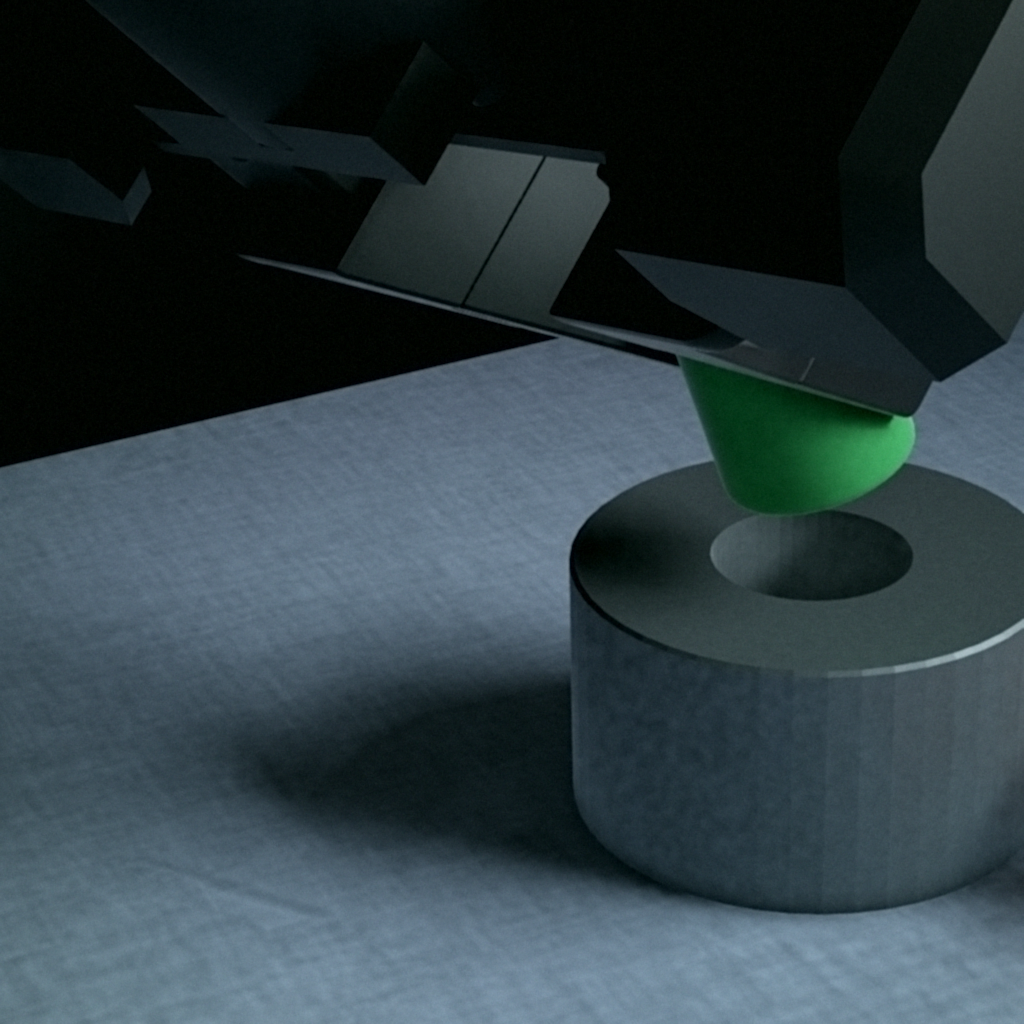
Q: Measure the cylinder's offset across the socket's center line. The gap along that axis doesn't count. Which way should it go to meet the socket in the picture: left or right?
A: Left
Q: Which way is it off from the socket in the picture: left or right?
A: Right
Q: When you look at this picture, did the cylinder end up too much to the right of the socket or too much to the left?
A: right
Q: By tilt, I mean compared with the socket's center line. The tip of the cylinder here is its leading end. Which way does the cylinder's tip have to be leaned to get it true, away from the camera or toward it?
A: Toward
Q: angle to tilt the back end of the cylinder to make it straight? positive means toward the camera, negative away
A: -5.5°
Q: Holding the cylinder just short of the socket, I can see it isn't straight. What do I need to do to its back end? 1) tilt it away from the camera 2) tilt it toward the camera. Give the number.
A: 1
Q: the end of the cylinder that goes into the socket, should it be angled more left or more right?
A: left
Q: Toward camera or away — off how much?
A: 2 mm toward the camera.
